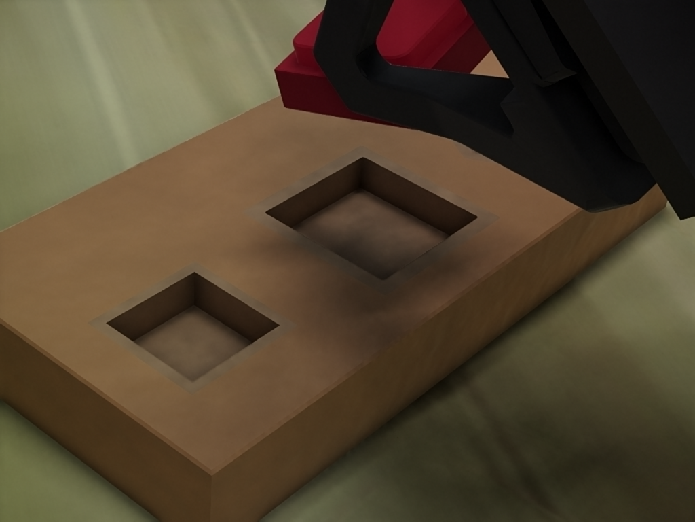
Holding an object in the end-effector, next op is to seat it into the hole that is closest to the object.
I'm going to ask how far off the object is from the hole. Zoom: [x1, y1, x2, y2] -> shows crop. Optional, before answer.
[120, 0, 520, 400]
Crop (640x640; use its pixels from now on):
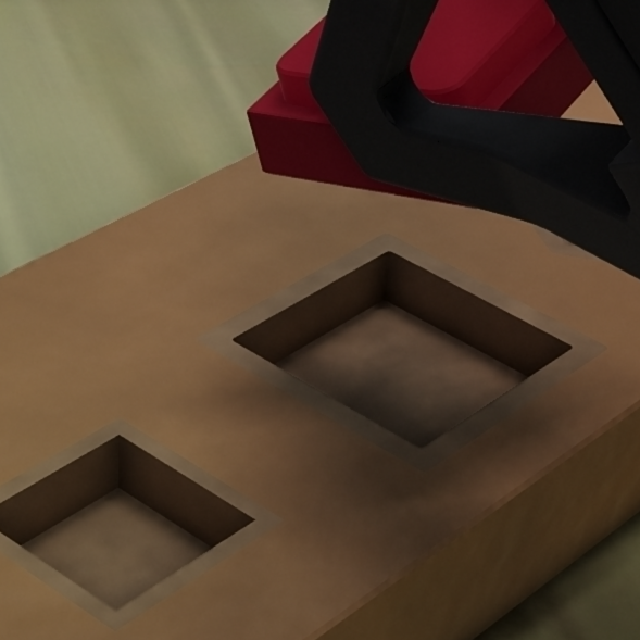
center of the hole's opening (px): x=403, y=343
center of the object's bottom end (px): x=433, y=125
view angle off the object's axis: 60°
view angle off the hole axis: 56°
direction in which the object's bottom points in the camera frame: [0.20, 0.77, 0.60]
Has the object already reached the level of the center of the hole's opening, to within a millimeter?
no
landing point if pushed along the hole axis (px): x=408, y=356
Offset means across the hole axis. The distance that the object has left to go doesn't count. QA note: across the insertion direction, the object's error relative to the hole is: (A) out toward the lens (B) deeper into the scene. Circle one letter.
A
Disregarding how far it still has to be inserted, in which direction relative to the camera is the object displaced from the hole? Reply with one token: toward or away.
toward
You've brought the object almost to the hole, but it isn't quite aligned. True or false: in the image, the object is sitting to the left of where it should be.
False
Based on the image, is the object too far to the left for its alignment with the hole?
No
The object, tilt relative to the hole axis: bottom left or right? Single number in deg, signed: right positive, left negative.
16
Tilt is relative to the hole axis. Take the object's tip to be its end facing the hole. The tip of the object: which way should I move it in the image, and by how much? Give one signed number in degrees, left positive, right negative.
16°
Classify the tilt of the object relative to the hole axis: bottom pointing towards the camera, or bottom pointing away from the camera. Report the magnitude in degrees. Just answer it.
away, 3°
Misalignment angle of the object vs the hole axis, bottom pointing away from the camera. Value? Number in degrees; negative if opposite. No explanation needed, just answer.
3
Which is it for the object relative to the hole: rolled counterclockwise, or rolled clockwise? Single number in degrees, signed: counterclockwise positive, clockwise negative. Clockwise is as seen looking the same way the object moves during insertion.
8
